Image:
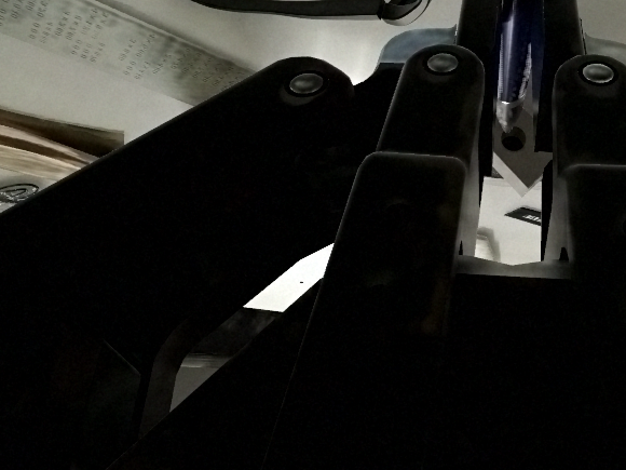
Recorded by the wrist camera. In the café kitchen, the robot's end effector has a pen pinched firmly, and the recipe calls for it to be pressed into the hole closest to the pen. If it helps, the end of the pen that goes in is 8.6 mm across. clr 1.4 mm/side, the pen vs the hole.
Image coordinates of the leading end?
(506, 130)

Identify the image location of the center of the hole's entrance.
(513, 138)

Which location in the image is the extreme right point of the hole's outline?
(526, 138)

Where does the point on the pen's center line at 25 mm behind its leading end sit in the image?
(508, 113)

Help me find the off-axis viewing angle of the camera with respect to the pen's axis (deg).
16

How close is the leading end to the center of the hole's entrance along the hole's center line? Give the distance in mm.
Hard to tell from nearly end-on: about 0 to 22 mm. A side view would help.

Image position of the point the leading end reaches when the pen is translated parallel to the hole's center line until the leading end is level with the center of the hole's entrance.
(505, 137)

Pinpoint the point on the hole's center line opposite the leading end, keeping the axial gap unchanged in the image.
(515, 131)

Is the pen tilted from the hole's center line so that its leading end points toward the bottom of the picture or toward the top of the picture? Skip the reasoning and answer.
down

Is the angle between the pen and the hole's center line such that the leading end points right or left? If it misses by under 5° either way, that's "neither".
neither
